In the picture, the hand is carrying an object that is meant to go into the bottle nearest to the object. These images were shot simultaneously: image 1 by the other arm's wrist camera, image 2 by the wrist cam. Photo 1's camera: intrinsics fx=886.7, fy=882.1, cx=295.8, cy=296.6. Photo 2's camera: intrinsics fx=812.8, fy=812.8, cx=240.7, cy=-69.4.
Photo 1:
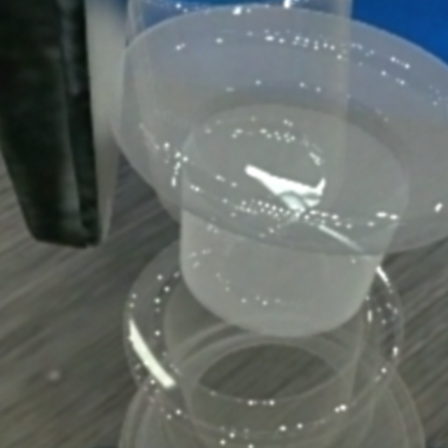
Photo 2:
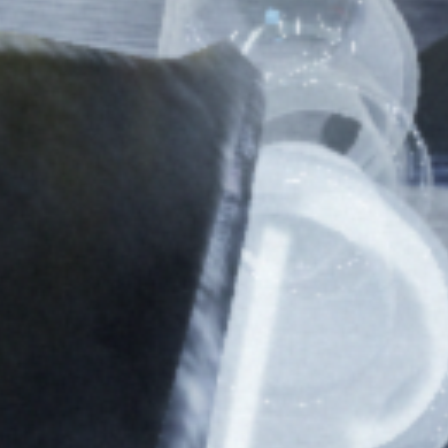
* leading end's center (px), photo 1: (275, 268)
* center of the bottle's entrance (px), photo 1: (262, 313)
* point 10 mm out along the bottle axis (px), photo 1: (259, 257)
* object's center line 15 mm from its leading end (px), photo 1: (299, 159)
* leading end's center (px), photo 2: (299, 221)
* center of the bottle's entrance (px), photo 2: (310, 193)
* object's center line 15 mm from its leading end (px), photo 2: (282, 297)
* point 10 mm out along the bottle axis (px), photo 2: (320, 241)
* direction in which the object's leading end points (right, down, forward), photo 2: [0.19, -0.20, 0.96]
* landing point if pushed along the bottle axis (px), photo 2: (294, 192)
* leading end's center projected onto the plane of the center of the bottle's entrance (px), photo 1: (276, 303)
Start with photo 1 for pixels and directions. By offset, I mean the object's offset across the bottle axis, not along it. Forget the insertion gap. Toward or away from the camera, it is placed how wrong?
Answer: Too far away from the camera
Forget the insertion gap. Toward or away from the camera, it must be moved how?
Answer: Toward the camera
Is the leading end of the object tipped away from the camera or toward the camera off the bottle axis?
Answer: toward
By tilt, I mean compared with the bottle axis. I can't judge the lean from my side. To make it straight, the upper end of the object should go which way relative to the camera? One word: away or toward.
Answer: toward
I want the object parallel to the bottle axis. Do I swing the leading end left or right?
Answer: right
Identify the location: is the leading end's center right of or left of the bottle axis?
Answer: right
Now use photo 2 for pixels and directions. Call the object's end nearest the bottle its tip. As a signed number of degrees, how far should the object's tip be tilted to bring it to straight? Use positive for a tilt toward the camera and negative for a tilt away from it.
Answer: +6°
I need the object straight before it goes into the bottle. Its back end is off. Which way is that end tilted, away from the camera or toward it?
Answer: Toward the camera.
